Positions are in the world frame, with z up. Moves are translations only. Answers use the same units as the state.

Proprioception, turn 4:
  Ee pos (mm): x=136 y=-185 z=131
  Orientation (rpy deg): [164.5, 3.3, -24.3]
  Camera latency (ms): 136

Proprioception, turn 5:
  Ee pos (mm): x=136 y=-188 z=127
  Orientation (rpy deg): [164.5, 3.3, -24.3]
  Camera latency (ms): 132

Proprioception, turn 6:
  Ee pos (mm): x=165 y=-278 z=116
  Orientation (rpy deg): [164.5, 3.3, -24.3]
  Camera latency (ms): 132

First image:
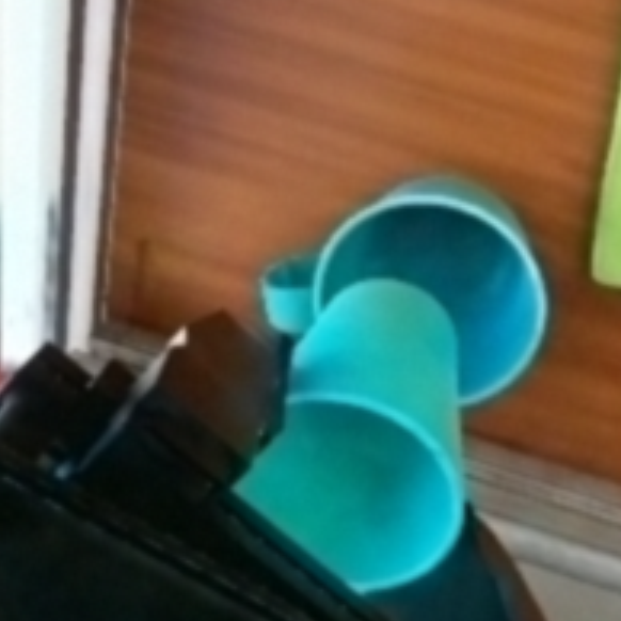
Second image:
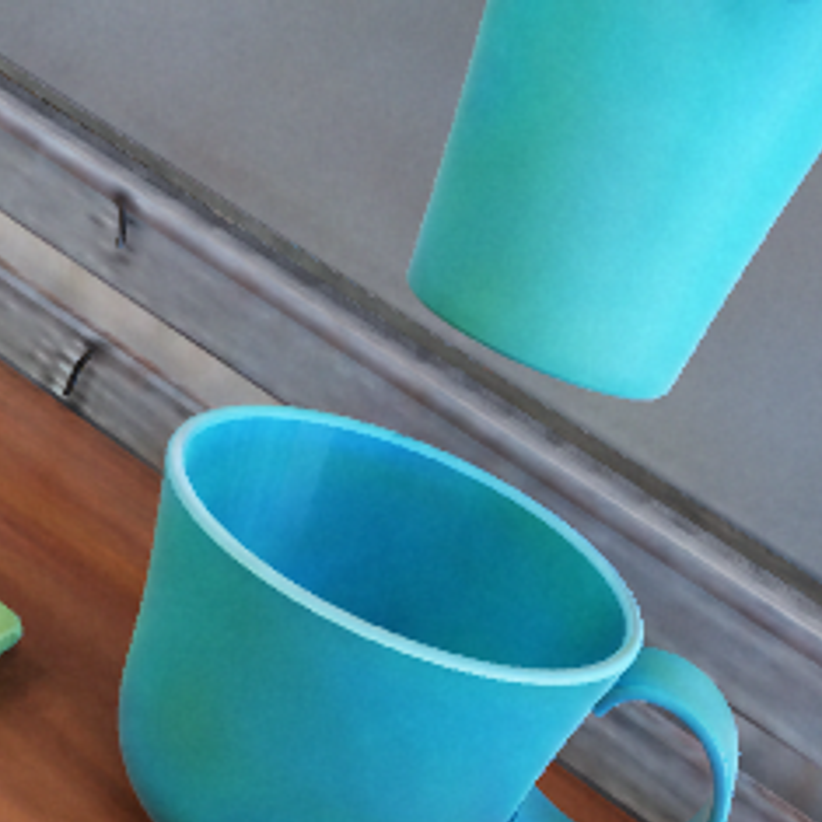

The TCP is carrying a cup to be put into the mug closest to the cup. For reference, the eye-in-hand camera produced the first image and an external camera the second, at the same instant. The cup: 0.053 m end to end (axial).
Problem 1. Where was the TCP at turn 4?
x=136 y=-185 z=131
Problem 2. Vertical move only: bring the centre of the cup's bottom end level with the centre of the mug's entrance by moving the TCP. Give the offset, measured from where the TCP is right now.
x=0 y=0 z=-28
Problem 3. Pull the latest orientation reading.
[164.5, 3.3, -24.3]
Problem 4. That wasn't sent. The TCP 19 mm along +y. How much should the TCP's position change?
x=0 y=19 z=0
